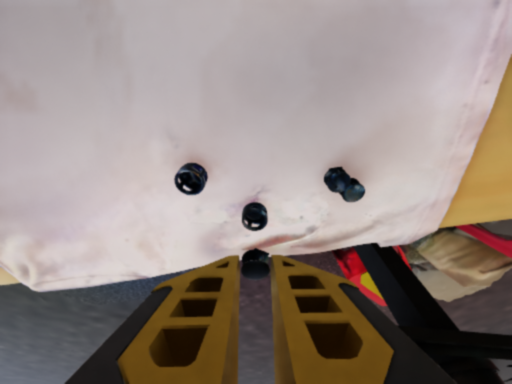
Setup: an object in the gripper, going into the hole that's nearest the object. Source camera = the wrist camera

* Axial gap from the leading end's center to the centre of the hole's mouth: 29 mm
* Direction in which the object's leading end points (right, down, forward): [-0.01, -0.53, 0.85]

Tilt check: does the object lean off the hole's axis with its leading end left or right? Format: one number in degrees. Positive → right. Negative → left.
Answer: 0
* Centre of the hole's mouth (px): [254, 221]

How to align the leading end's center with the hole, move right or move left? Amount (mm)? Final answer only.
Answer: 0 mm
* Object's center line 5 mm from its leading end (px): [255, 267]
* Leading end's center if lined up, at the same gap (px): [255, 260]
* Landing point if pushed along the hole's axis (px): [255, 219]
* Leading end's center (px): [255, 258]

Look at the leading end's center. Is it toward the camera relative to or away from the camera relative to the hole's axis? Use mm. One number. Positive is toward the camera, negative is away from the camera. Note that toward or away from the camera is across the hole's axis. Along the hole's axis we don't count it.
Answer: 2

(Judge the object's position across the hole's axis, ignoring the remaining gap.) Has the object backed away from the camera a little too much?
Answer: No

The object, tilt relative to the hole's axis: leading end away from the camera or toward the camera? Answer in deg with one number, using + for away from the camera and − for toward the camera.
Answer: -1
